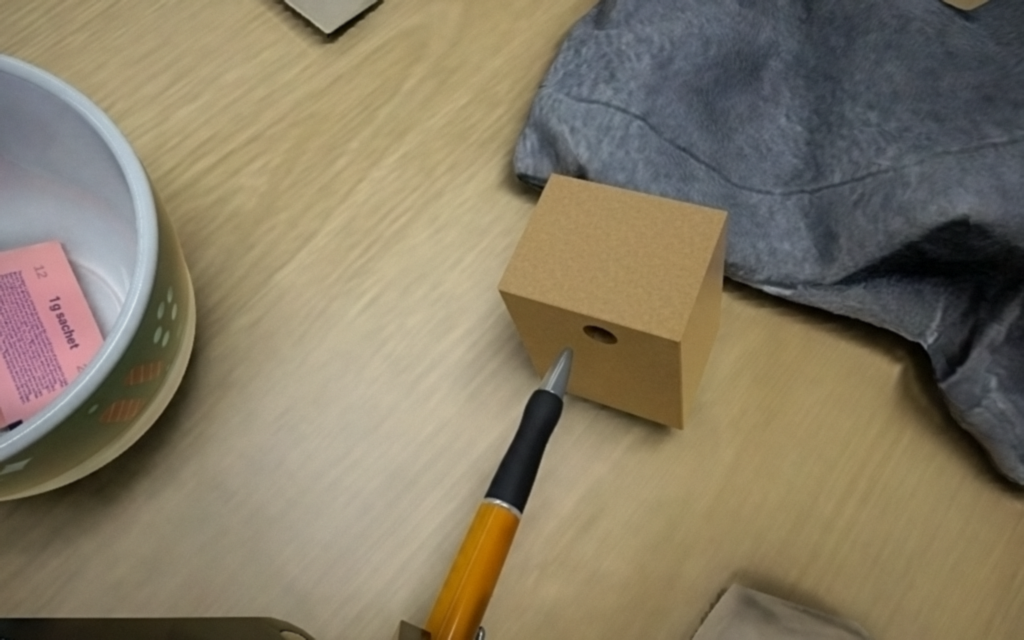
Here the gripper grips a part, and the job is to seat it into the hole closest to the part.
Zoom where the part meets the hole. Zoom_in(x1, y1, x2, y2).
zoom_in(430, 220, 660, 450)
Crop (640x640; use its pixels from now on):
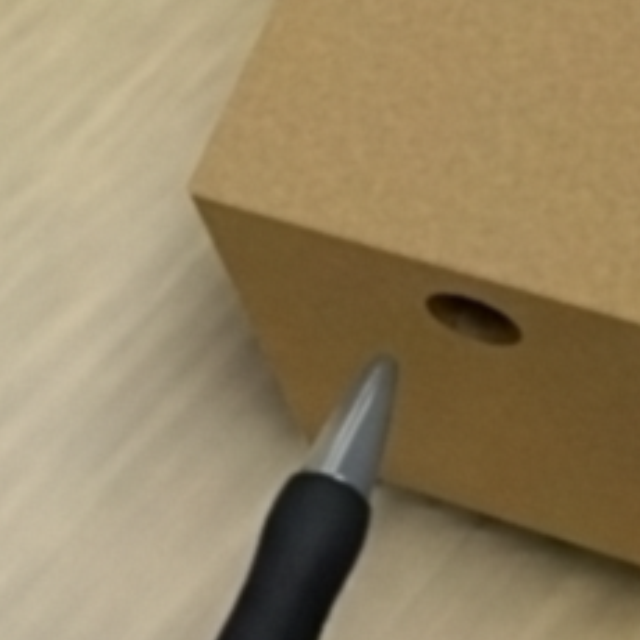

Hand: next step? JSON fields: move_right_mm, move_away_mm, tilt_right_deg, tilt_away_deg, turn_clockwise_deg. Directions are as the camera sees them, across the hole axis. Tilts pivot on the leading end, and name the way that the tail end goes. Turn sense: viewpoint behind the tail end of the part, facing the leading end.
{"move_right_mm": 6.8, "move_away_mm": 1.9, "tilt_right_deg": 0, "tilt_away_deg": 11, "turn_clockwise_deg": 0}

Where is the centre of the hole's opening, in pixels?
[473, 319]

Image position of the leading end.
[387, 359]

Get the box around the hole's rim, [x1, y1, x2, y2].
[425, 293, 521, 345]

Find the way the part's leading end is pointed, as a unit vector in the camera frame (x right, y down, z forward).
[0.37, -0.77, 0.52]

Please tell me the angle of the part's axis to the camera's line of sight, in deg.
59°

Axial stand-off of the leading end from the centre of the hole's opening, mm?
8.7 mm

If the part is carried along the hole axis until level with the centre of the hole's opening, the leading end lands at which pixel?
[417, 289]
